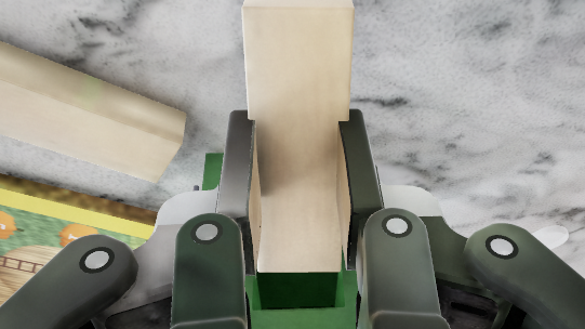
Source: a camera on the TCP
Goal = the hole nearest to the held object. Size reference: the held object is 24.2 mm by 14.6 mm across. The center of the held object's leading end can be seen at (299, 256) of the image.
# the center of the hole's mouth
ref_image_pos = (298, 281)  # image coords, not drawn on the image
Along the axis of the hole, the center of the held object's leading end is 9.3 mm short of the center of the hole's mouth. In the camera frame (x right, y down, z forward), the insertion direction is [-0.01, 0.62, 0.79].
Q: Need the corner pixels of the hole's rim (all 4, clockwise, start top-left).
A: (253, 256), (340, 254), (345, 307), (252, 310)
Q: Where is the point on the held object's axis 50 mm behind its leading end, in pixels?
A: (298, 103)
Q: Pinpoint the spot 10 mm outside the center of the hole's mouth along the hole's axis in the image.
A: (297, 265)
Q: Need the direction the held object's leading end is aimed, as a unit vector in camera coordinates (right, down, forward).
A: [-0.01, 0.84, 0.54]
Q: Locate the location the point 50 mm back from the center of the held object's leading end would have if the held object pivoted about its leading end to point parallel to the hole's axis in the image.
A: (298, 143)
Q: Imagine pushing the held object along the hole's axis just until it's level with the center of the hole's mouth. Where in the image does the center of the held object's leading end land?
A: (299, 271)
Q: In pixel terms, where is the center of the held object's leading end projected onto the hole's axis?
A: (297, 266)
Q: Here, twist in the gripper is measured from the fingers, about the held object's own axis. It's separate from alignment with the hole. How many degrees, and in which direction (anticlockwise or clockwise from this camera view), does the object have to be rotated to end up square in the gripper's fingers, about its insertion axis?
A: 2°, anticlockwise
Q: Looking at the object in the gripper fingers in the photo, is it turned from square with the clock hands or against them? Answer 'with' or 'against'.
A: with
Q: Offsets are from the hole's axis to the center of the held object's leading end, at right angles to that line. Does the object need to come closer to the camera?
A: Yes.
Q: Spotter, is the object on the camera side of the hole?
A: No
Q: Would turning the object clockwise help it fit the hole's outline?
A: No.
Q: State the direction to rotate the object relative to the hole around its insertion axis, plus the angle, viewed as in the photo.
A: counterclockwise, 2°
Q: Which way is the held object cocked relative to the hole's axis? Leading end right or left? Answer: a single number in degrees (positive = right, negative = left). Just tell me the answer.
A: 0
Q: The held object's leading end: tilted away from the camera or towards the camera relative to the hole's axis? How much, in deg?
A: Towards, 19°
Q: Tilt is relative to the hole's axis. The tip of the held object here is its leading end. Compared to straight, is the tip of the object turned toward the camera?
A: Yes
